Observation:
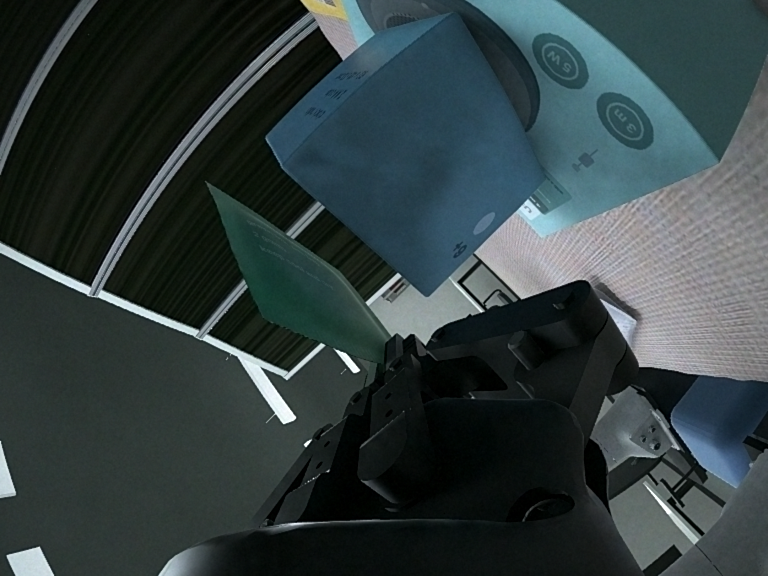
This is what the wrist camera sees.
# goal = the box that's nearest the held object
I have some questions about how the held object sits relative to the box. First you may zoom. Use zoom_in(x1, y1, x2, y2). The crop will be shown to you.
zoom_in(230, 100, 560, 430)
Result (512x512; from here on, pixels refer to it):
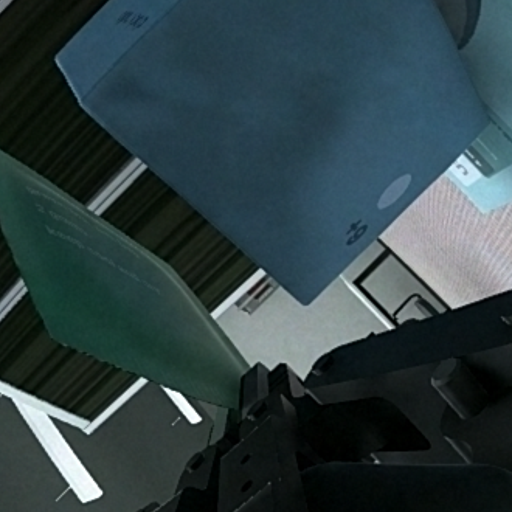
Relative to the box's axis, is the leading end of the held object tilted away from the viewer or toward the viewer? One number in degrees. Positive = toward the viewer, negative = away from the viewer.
0
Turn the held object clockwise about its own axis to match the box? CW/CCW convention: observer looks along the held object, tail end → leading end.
No
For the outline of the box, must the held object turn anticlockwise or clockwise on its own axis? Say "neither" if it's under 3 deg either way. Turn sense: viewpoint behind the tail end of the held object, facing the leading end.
Anticlockwise
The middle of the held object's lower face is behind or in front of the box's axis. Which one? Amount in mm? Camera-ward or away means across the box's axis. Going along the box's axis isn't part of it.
Hard to tell from this view: somewhere between 18 mm in front and 8 mm behind. I'd look again from closer, or from another side.
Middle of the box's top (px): (171, 175)
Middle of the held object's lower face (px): (141, 278)
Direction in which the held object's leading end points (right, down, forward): [0.70, -0.70, -0.12]
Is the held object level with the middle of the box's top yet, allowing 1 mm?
No
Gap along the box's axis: 26 mm
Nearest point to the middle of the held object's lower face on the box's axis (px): (110, 239)
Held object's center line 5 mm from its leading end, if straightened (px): (129, 291)
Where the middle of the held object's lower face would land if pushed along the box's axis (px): (206, 212)
